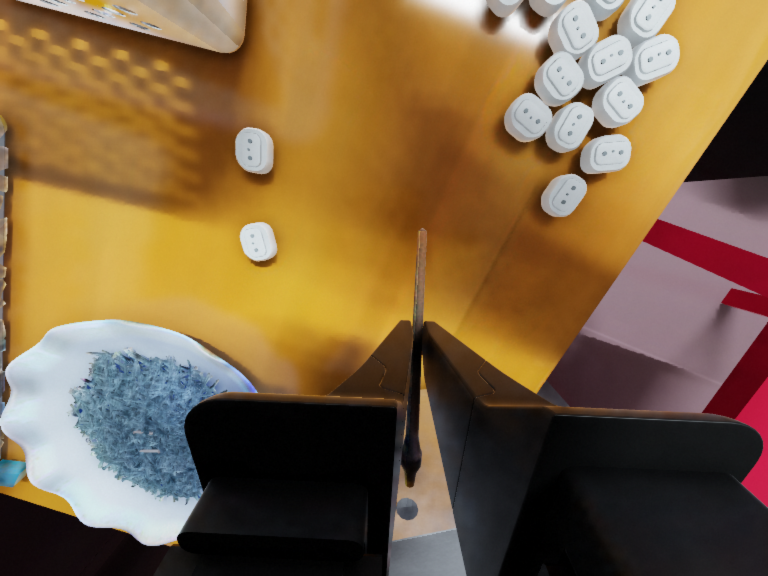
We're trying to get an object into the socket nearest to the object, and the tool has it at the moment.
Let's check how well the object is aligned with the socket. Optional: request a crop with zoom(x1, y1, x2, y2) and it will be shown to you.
zoom(320, 440, 440, 560)
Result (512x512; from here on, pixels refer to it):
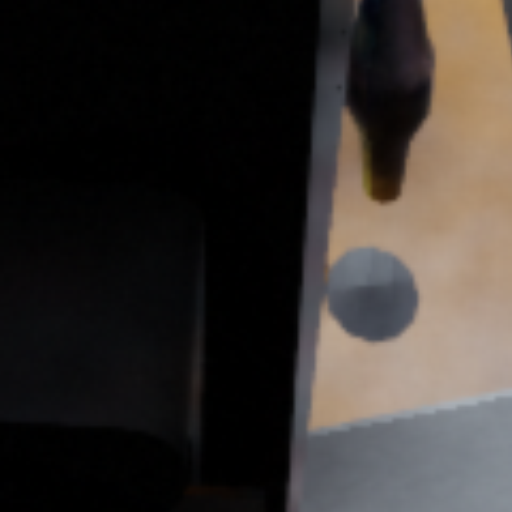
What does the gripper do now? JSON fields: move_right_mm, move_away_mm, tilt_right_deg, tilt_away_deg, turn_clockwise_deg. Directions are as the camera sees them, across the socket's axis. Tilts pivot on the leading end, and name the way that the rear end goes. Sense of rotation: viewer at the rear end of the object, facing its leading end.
{"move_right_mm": -0.3, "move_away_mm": -2.2, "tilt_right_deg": 1, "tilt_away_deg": -4, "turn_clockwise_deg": 0}
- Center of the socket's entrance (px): (371, 292)
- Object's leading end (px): (382, 186)
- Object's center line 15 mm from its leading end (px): (389, 57)
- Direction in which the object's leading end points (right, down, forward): [-0.03, 0.98, 0.20]
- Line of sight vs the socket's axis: 37°
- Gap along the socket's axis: 11.5 mm
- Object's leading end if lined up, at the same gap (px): (378, 206)
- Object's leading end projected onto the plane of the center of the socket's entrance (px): (375, 271)
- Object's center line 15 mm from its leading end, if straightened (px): (391, 67)
